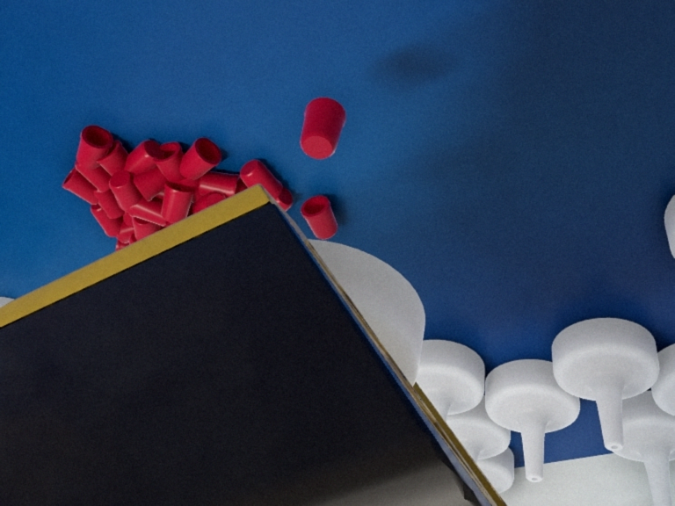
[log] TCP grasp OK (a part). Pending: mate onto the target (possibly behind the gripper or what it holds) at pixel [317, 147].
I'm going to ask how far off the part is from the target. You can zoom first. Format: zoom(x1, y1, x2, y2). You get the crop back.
zoom(120, 60, 510, 450)
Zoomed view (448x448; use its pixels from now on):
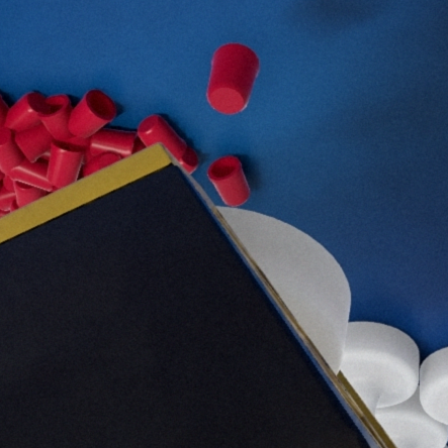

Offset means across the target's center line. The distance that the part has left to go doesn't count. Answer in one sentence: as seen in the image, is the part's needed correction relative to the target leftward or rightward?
Its needed correction is leftward.

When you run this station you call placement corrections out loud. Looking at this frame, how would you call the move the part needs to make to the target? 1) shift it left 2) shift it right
1

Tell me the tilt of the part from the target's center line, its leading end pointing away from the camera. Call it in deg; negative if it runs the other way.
-1

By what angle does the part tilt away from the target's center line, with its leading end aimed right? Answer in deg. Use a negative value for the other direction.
3

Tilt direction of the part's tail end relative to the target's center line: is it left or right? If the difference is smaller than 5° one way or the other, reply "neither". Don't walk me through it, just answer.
neither

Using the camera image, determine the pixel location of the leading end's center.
(234, 284)

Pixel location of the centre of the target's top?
(226, 100)

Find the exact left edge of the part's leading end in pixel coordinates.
(122, 256)

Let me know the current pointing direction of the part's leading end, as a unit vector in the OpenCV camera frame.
[0.19, -0.74, 0.65]

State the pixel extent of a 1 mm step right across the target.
5.9

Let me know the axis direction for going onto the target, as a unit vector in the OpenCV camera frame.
[0.14, -0.74, 0.66]

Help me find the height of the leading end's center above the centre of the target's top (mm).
38.0 mm

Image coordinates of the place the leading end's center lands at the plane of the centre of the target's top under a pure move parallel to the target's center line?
(269, 107)

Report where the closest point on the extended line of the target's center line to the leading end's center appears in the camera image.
(183, 276)
